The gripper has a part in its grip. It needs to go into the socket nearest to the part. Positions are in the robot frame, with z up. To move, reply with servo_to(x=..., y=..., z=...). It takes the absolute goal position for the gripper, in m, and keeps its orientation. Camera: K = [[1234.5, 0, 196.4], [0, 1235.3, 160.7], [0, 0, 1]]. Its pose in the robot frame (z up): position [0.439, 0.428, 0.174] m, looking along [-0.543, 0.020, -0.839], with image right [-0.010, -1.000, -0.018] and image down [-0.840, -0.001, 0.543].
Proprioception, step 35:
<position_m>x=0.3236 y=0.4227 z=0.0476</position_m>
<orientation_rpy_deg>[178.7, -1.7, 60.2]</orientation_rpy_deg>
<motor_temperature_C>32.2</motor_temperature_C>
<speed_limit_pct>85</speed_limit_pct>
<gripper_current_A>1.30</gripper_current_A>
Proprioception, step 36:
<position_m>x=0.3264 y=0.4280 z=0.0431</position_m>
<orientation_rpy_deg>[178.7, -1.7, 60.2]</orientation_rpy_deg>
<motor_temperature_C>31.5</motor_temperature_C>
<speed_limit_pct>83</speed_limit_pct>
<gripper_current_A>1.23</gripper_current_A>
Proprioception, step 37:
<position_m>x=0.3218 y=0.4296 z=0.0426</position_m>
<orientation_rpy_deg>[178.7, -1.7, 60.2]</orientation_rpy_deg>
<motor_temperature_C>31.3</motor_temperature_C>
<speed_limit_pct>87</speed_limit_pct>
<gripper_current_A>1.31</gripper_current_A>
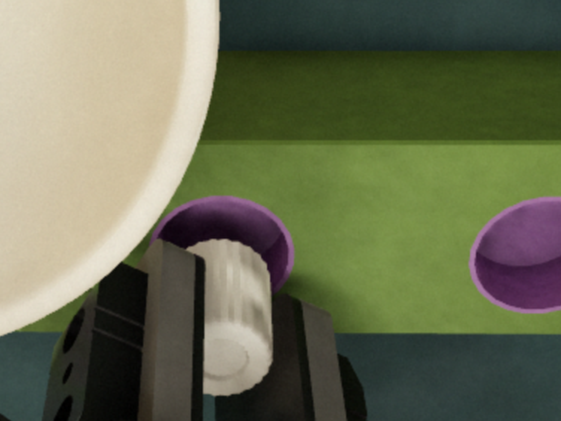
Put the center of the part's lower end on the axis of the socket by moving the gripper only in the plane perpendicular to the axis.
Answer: servo_to(x=0.3239, y=0.4293, z=0.0426)
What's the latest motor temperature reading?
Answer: 31.3 C
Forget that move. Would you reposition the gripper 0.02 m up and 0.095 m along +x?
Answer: servo_to(x=0.4168, y=0.4296, z=0.0626)
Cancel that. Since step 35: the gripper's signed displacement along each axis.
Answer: x=-0.0018 y=0.0069 z=-0.0050
